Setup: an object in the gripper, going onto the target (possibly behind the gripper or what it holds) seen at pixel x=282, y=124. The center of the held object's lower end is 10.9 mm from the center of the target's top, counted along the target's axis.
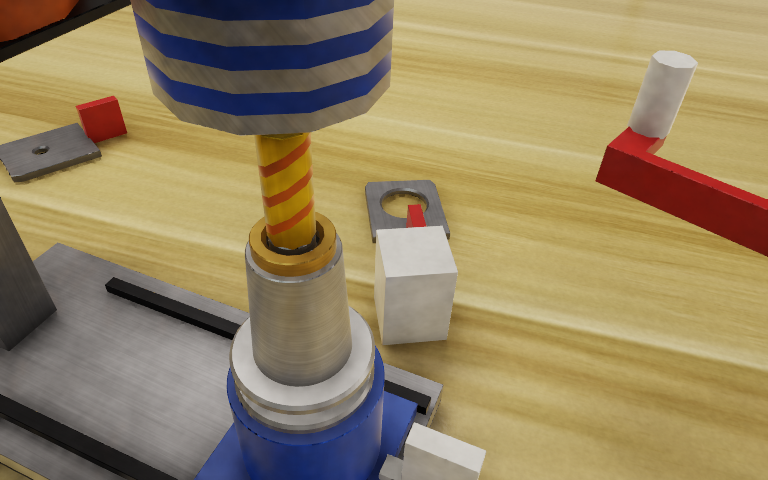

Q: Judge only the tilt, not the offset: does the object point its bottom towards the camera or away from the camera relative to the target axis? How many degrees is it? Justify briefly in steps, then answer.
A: If it were straight, the object would be seen about 65° from end-on
It's seen about 65° from end-on
Its top leans 65 - 65 = 0°
Final answer: 0 degrees
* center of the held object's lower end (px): (274, 77)
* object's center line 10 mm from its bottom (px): (270, 29)
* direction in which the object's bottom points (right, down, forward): [-0.04, 0.76, 0.65]
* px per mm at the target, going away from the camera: 2.3
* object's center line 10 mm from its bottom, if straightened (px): (270, 29)
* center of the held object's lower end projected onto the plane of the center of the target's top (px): (279, 124)
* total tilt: 1 degree
